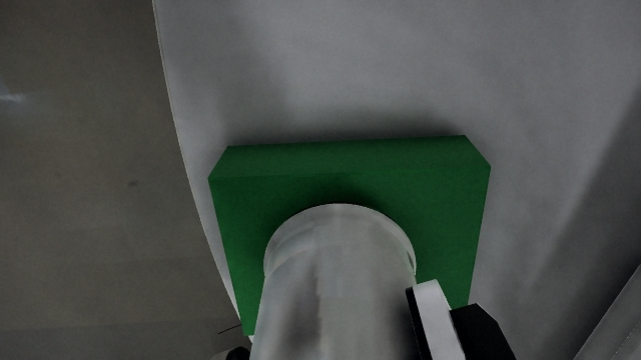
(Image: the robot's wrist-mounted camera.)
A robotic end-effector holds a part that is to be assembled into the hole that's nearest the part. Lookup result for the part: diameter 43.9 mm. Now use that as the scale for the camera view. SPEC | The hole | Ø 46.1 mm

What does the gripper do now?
Move the part 6 mm to the far side. Then slide it straight in.
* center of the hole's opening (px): (339, 261)
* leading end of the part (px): (339, 264)
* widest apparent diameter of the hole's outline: 143 px
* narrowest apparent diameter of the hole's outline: 111 px
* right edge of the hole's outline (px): (411, 261)
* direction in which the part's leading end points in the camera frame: [0.03, -0.48, 0.87]
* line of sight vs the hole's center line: 41 degrees
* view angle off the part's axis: 42 degrees
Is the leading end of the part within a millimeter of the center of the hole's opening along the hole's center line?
no
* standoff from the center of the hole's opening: 8 mm
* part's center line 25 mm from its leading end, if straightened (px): (340, 335)
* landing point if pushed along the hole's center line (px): (338, 246)
